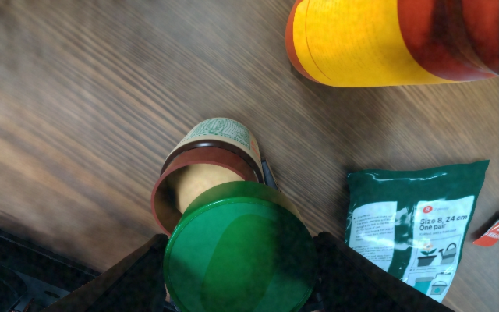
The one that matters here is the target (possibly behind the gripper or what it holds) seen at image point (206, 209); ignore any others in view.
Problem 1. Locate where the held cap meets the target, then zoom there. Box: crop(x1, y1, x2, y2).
crop(90, 22, 380, 312)
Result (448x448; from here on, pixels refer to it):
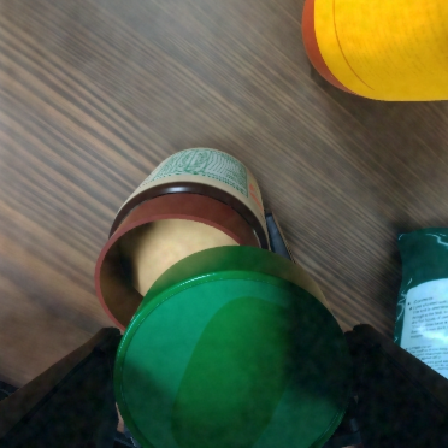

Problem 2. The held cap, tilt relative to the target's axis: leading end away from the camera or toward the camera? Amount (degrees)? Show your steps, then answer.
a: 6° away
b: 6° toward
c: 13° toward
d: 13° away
Leading end at (234, 340)
20 mm back along its center line: (234, 383)
If it were straight, that would be at (233, 396)
The difference has a component of 11.2 px toward the camera
At about 2.49 px/mm, that's 11.2 / 2.49 = 4.5 mm
Its tail end leans asin(4.5 / 20) = 13° that way, so its leading end points away from the camera
Answer: d

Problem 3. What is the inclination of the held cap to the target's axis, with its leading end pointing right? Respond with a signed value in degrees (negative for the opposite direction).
1

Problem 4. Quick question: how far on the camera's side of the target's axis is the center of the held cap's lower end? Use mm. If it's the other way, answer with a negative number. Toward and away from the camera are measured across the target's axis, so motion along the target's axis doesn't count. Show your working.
Leading end at (234, 340), target at (180, 289)
Gap along the axis ≈ 10.5 mm
Pushed straight on, it lands at (235, 317)
Its miss has a component of 21.6 px away from the camera
Scale that way ≈ 2.2 px/mm
Offset = 21.6 / 2.2 = 9.8 mm
Answer: -9.8
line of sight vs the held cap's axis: 33°
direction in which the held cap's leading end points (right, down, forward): [-0.03, -0.18, 0.98]
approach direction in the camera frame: [-0.02, -0.40, 0.92]
